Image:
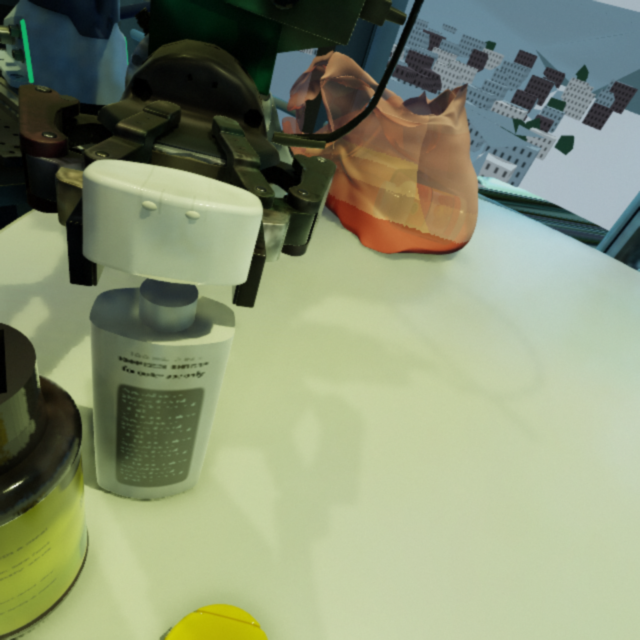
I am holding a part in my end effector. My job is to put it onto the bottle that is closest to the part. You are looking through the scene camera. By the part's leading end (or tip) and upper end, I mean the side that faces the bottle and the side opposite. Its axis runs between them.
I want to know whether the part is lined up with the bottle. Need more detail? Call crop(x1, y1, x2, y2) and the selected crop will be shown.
crop(0, 100, 280, 380)
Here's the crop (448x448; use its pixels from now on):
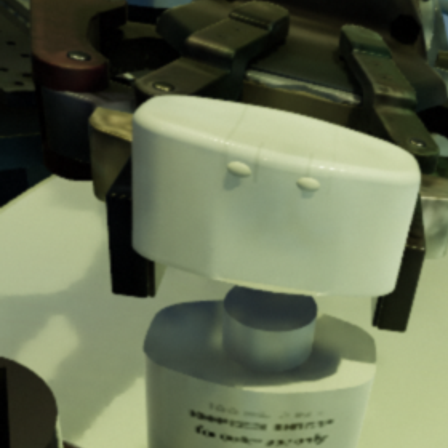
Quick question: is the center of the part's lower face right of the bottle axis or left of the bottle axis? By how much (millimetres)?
Left, 1 mm
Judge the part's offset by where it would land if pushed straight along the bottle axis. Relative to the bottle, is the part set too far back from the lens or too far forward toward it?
Too far forward toward the lens, 3 mm.
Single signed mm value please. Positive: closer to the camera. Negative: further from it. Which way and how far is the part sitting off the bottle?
3
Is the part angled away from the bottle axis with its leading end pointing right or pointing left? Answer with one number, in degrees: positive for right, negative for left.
-1
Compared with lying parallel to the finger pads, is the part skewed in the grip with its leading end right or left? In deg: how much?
Left, 1 degree
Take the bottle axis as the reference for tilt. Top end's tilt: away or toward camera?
away
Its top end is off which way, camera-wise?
Away from the camera.
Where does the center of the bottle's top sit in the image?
(271, 304)
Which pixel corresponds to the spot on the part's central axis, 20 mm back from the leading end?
(286, 151)
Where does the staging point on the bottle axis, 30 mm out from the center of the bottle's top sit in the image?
(286, 168)
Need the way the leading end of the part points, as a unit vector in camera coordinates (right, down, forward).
[-0.27, 0.84, 0.47]
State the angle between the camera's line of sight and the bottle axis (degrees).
53 degrees
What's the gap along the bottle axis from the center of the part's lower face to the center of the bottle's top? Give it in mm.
13 mm
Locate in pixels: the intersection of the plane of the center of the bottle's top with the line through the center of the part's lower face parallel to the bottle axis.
(267, 311)
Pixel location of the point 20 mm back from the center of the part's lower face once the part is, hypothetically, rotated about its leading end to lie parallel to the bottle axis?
(283, 157)
